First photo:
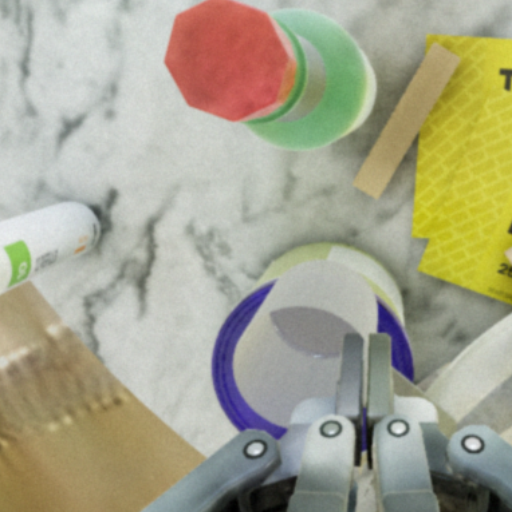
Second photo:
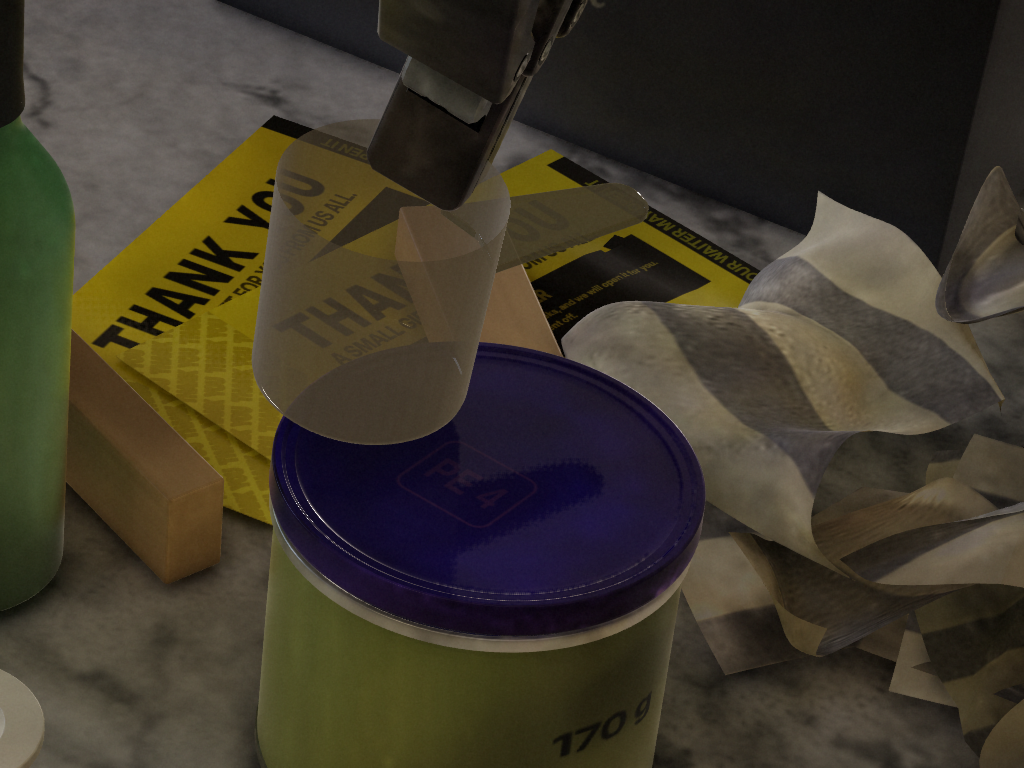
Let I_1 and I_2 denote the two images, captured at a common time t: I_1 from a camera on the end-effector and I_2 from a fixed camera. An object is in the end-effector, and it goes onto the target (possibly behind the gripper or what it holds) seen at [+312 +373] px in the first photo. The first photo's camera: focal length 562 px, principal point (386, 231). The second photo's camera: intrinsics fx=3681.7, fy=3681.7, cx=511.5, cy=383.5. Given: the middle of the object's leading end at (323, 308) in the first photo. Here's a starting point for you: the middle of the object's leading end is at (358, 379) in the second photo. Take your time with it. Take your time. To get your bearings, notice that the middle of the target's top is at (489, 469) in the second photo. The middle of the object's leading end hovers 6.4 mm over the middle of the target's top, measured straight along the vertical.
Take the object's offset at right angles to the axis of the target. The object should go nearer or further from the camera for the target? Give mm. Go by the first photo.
Further, 32.3 mm.
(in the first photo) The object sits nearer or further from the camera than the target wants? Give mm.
Nearer, 32.3 mm.
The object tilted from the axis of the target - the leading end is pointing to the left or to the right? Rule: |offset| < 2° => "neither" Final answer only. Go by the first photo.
neither
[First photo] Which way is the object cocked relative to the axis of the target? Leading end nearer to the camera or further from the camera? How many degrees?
4.7° nearer
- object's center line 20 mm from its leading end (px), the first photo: (316, 331)
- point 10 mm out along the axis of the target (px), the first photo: (309, 385)
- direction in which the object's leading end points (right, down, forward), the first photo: [0.03, -0.29, 0.96]
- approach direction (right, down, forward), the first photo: [0.00, -0.22, 0.98]
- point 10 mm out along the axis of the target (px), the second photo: (495, 428)
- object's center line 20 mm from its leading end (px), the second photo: (372, 301)
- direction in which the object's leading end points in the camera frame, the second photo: [-0.17, 0.77, 0.62]
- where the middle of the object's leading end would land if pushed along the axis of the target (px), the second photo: (355, 405)
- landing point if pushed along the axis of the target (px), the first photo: (325, 303)
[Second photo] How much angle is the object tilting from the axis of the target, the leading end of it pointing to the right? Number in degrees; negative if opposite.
-3.5
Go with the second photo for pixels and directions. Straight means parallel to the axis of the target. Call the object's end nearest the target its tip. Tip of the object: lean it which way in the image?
Right
